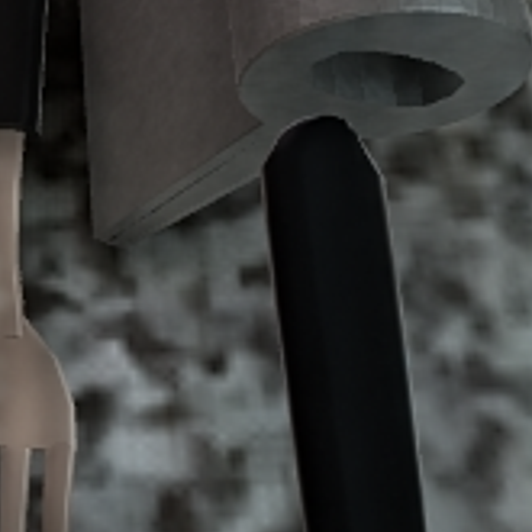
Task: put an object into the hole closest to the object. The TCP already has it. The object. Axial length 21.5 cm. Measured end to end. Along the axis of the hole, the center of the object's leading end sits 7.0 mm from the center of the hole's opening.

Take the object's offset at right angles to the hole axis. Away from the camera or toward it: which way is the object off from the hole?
toward
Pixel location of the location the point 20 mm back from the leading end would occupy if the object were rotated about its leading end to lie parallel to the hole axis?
(335,281)
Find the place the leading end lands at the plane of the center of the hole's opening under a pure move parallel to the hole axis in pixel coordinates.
(309,79)
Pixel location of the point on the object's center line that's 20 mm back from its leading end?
(335,281)
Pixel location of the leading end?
(316,129)
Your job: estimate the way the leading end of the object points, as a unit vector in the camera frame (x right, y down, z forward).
[0.00, -0.88, 0.47]
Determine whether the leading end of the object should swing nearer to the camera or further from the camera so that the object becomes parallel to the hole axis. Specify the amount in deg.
0°
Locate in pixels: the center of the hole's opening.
(384,79)
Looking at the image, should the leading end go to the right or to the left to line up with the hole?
Right
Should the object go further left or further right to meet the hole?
right
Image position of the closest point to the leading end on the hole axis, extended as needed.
(391,129)
